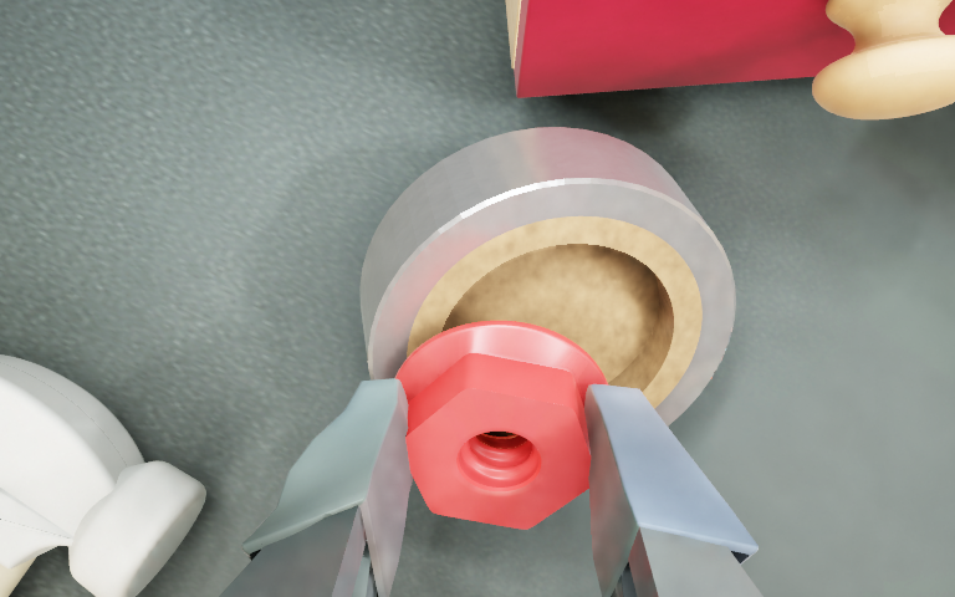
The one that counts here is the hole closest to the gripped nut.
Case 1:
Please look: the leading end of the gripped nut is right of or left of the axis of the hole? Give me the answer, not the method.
Left
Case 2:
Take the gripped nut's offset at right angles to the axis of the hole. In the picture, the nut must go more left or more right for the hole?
More right
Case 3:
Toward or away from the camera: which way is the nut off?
Away from the camera
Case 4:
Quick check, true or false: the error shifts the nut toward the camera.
False
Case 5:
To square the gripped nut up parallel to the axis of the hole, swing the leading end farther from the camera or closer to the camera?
Closer
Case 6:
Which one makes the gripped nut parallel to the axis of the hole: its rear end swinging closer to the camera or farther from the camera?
Farther
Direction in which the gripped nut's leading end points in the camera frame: [0.04, -0.58, 0.81]
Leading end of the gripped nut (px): (500, 407)
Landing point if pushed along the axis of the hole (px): (492, 381)
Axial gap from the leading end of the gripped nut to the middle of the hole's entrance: 6.6 mm
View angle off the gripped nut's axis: 42.0°
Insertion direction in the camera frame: [-0.18, -0.57, 0.80]
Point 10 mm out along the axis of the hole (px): (572, 386)
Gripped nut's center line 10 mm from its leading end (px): (499, 451)
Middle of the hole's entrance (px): (557, 347)
